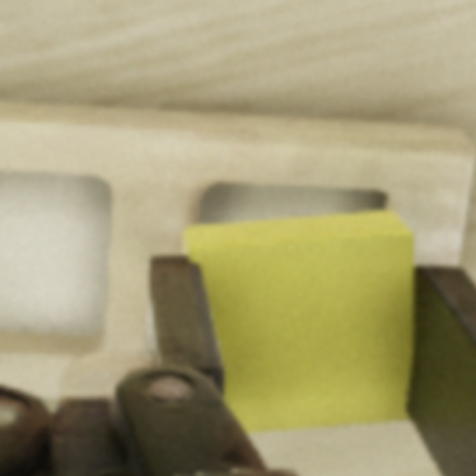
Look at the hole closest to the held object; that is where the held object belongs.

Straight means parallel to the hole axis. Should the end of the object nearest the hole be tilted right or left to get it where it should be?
right
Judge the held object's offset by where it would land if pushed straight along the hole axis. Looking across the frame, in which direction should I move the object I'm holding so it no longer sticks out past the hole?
To the right.
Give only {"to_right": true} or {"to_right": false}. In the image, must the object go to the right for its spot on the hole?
{"to_right": true}
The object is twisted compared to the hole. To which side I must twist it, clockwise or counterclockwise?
Clockwise
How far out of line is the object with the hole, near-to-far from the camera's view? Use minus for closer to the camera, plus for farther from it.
-9.9 mm
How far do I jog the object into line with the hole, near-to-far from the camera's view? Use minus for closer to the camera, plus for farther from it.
+9.9 mm
